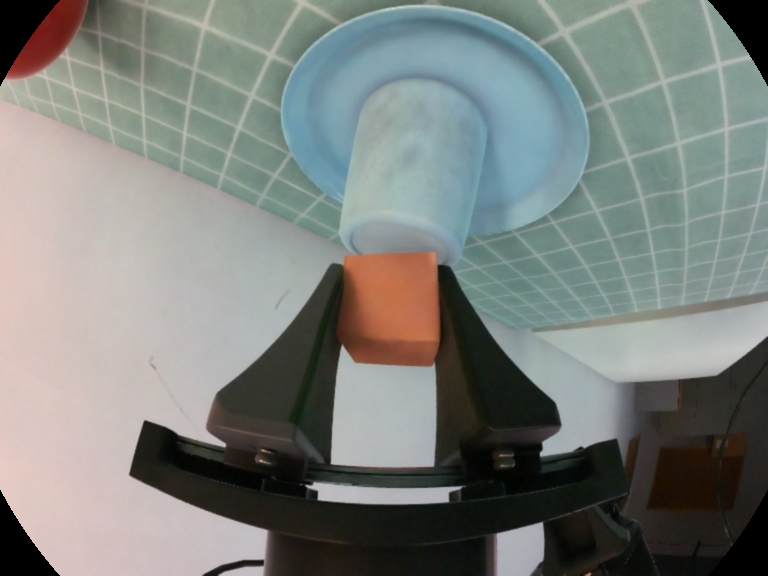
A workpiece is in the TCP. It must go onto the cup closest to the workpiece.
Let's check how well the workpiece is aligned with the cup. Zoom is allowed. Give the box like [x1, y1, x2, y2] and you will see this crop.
[280, 170, 540, 430]
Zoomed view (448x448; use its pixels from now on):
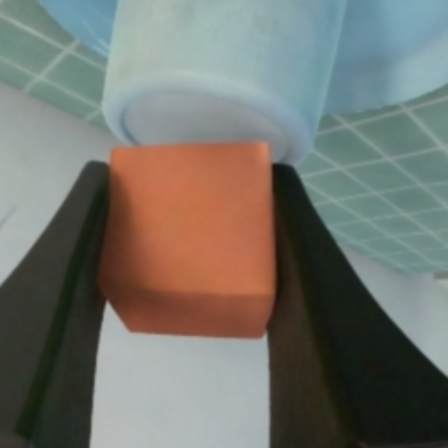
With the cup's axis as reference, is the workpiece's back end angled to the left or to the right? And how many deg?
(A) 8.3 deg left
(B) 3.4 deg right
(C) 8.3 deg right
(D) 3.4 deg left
C
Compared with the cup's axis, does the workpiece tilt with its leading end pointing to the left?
Yes
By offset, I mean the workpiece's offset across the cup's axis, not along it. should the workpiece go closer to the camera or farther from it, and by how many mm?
farther from the camera, 4 mm
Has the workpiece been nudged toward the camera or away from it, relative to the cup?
Toward it
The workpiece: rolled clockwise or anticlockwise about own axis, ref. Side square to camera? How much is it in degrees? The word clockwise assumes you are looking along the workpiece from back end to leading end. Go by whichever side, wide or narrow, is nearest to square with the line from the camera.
5.5 deg anticlockwise
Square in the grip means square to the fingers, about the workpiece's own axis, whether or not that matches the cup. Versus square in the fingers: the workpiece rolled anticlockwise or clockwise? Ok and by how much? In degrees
7.6 deg anticlockwise
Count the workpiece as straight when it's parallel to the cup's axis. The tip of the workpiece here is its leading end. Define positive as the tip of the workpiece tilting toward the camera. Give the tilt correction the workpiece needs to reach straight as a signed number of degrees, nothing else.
10.0
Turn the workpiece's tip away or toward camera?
toward
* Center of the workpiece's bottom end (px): [194, 184]
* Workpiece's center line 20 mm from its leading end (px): [192, 261]
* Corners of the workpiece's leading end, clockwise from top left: [107, 145], [270, 141], [264, 216], [136, 217]
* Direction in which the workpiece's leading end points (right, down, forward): [0.04, -0.88, 0.47]
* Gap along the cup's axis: 15 mm
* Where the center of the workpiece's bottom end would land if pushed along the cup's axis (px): [205, 129]
